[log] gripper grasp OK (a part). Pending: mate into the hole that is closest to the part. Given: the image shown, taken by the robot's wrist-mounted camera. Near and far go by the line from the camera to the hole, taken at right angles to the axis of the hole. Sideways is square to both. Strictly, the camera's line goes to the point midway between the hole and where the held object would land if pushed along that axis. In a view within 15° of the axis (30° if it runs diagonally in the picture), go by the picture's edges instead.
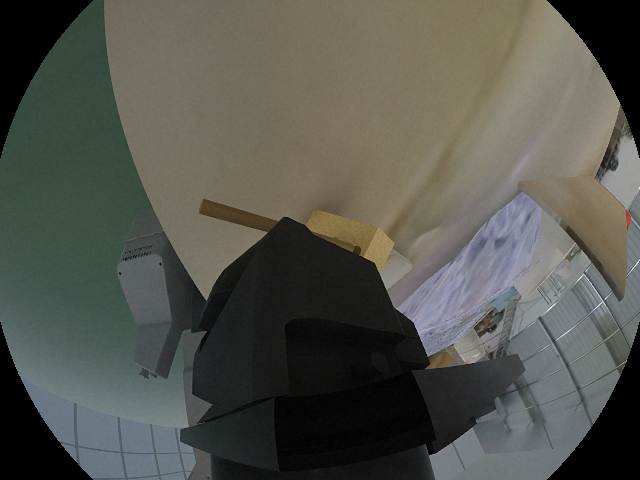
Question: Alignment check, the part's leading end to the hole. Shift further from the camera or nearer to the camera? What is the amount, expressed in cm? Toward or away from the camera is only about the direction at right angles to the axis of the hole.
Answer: Nearer, 0.24 cm
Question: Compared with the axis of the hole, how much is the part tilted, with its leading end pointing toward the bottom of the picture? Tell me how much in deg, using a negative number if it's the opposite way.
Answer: -12
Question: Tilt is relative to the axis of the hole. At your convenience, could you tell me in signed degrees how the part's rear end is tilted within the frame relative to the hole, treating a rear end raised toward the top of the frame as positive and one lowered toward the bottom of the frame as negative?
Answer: -12°
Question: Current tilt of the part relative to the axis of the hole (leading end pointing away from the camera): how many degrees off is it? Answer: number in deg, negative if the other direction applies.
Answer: -1
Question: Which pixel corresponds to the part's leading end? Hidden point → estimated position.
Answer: (350, 248)
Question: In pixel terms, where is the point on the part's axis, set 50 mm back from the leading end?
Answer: (286, 230)
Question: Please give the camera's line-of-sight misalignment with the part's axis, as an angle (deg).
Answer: 43°
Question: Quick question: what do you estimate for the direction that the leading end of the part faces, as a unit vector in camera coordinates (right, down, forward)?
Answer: [0.75, 0.21, 0.63]
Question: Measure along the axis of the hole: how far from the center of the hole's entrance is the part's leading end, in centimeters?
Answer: 0.35 cm
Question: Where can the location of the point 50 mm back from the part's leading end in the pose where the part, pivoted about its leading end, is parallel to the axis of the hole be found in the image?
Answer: (297, 213)
